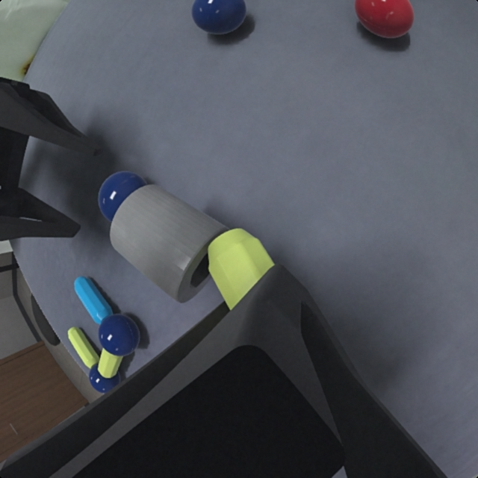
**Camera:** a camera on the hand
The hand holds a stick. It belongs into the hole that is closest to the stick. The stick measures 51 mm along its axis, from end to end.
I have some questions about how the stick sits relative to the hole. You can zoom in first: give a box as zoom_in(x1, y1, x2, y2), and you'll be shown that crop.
zoom_in(90, 100, 320, 330)
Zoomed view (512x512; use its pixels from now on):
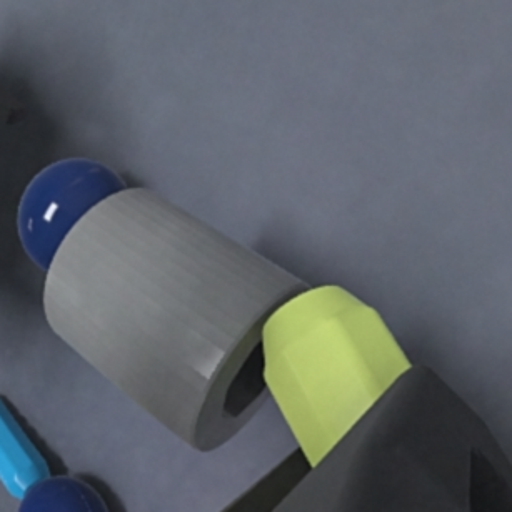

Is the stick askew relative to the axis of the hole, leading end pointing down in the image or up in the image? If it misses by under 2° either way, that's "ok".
Up

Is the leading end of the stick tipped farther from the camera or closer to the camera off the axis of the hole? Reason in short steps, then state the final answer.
If it were straight, the stick would be seen about 74° from end-on
It's seen about 68° from end-on
Its back end leans 74 - 68 = 6° closer to the camera, so its leading end points farther from the camera
=> Farther

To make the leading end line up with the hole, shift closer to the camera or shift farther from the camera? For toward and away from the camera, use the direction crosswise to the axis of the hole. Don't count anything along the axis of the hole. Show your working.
Leading end at (303, 312), hole at (258, 371)
Gap along the axis ≈ 3.9 mm
Pushed straight in, it lands at (282, 299)
Its miss has a component of 20.1 px closer to the camera
Scale that way ≈ 1.85 px/mm
Offset = 20.1 / 1.85 = 10.9 mm
=> Farther
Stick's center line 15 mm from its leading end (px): (353, 398)
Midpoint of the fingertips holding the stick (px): (386, 437)
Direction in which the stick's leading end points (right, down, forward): [-0.48, -0.80, 0.36]
